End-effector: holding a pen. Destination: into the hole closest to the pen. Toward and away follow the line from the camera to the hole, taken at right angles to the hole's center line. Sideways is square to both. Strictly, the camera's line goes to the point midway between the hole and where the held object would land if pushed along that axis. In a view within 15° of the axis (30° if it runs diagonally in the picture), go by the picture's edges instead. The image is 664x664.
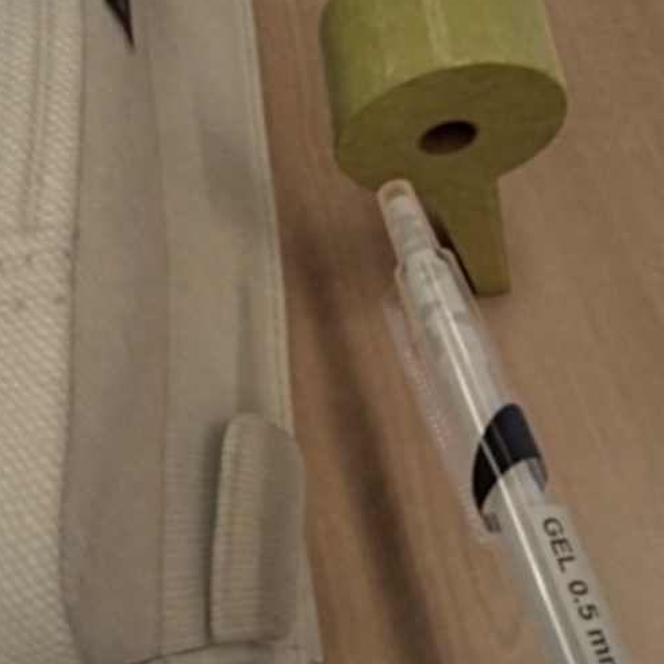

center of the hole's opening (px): (448, 137)
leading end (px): (393, 190)
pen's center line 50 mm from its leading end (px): (505, 469)
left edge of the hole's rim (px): (420, 144)
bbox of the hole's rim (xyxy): [420, 121, 476, 153]
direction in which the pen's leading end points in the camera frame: [-0.16, -0.82, 0.55]
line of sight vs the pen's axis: 52 deg
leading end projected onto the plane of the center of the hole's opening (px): (385, 144)

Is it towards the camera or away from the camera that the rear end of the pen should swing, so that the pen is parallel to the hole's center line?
away

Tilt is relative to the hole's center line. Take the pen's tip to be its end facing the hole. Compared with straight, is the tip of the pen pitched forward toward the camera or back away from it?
The tip is pitched back away from the camera.

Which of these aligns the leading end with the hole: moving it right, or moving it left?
right
